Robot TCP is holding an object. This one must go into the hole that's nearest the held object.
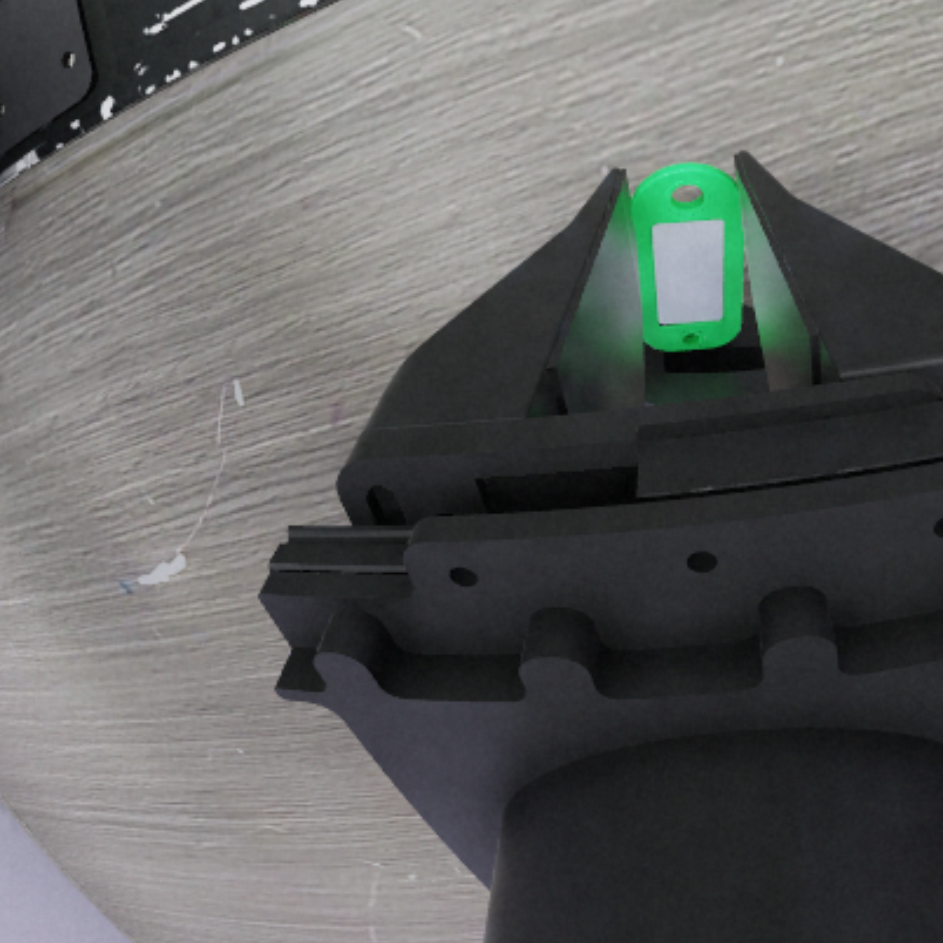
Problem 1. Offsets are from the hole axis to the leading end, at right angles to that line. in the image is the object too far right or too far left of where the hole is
too far left

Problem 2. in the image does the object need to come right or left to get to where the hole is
right

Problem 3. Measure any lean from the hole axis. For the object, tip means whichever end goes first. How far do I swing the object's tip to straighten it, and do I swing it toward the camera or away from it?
1.9°, away from the camera
